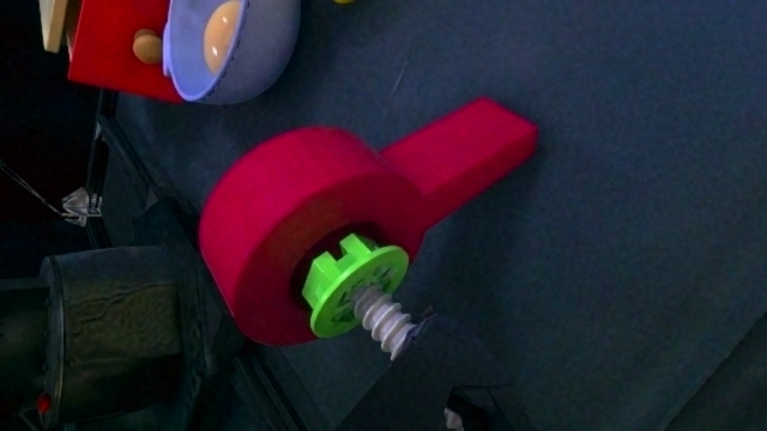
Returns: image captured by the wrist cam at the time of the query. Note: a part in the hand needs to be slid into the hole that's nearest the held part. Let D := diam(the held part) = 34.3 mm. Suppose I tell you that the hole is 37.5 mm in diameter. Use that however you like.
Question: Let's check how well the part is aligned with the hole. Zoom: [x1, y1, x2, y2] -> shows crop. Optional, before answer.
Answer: [170, 100, 420, 350]
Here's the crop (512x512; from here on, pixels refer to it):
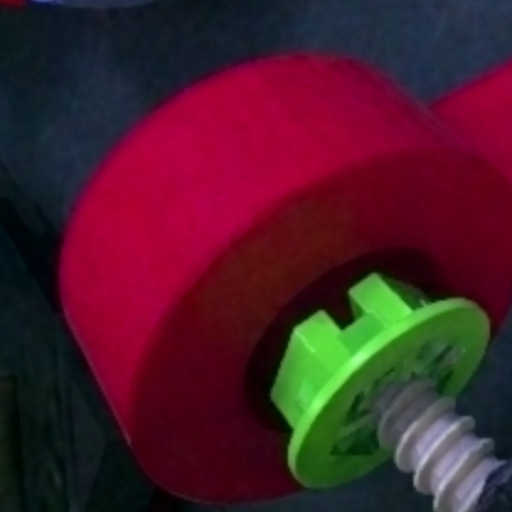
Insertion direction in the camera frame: [-0.57, -0.58, 0.58]
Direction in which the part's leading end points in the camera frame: [-0.64, -0.62, 0.46]
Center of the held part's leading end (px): [345, 339]
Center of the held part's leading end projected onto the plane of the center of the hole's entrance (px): [334, 324]
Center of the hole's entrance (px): [354, 344]
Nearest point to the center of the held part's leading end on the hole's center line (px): [365, 358]
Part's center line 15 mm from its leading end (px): [409, 412]
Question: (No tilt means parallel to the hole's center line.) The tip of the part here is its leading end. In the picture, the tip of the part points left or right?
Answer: left
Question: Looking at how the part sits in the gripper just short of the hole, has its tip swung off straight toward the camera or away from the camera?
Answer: Its tip has swung 8° toward the camera.
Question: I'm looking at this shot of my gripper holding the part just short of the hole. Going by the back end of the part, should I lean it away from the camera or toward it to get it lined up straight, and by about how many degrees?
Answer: Toward the camera, 8°
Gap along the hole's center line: 3 mm
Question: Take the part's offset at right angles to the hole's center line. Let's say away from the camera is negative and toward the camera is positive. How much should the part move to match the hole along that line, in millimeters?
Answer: -8 mm
